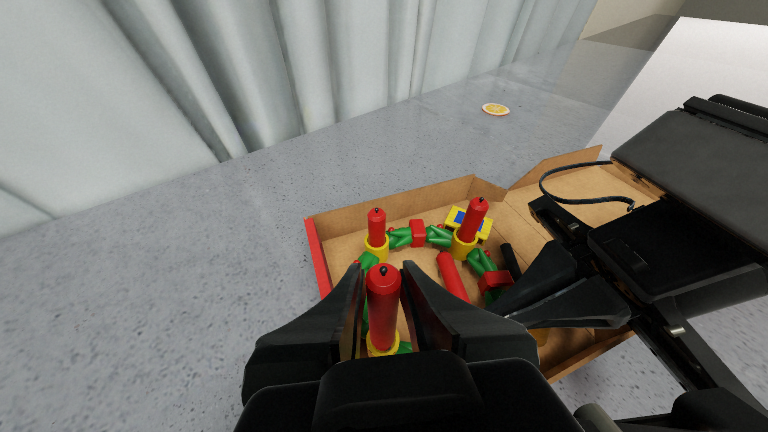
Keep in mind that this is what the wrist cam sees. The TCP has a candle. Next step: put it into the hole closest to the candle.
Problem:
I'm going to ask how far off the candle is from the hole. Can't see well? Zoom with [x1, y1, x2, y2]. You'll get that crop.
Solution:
[320, 300, 420, 400]
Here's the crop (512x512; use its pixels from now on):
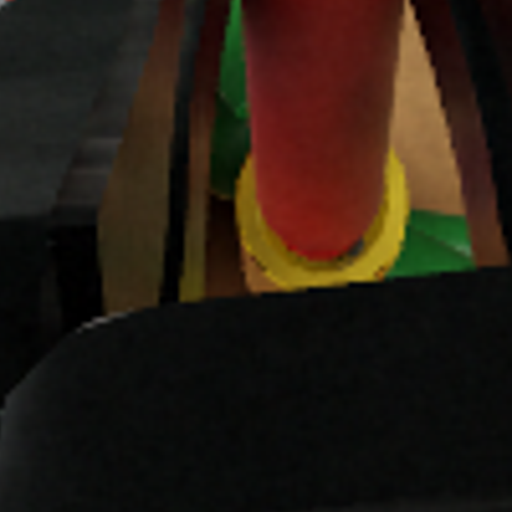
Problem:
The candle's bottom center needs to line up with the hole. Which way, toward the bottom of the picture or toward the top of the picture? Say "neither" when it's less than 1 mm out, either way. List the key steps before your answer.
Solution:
Bottom at x=319, y=212, hole at x=321, y=197
Gap along the axis ≈ 11.5 mm
Pushed straight in, it lands at x=318, y=236
Its miss has a component of 39.0 px toward the bottom of the picture
Scale that way ≈ 7.97 px/mm
Offset = 39.0 / 7.97 = 4.9 mm
Final answer: up
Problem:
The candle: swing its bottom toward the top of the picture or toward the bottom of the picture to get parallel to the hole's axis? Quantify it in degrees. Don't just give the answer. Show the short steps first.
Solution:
Bottom at x=319, y=212
50 mm back along its center line: x=322, y=29
If it were straight, that would be at x=323, y=68
The difference has a component of 39.3 px toward the top of the picture
At about 10.02 px/mm, that's 39.3 / 10.02 = 3.9 mm
Its tail end leans asin(3.9 / 50) = 4° that way, so its bottom points toward the bottom of the picture
Final answer: 4° up
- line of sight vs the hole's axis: 15°
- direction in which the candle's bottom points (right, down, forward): [-0.01, 0.73, 0.68]
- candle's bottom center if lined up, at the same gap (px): x=322, y=172
